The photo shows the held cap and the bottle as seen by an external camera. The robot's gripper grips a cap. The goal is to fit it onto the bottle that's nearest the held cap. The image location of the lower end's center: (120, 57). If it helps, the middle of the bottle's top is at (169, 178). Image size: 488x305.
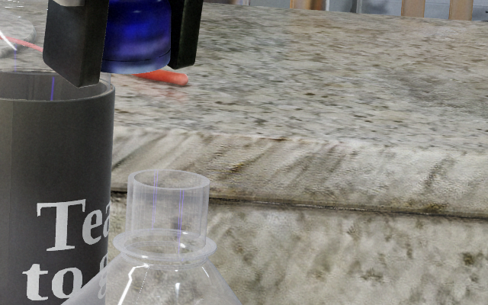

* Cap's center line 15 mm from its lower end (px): (121, 10)
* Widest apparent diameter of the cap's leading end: 100 px
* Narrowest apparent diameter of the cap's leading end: 32 px
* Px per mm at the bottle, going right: 3.3
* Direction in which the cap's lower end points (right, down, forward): [-0.07, 0.93, 0.37]
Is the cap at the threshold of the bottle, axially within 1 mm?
No
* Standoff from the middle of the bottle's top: 35.8 mm
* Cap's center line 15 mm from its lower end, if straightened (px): (122, 9)
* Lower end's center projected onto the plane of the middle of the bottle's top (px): (114, 171)
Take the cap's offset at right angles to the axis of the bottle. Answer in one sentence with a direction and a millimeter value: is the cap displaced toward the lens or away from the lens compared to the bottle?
It is displaced 6.2 mm away from the lens.
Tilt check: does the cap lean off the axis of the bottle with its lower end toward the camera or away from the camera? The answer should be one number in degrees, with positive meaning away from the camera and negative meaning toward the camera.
+9
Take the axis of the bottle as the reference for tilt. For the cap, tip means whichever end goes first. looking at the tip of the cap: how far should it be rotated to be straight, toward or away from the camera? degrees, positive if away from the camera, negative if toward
-9°
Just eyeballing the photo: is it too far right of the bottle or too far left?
It's too far left.
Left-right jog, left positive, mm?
-16.9 mm
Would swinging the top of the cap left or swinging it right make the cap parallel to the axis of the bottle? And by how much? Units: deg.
0°
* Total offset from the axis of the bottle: 18.0 mm
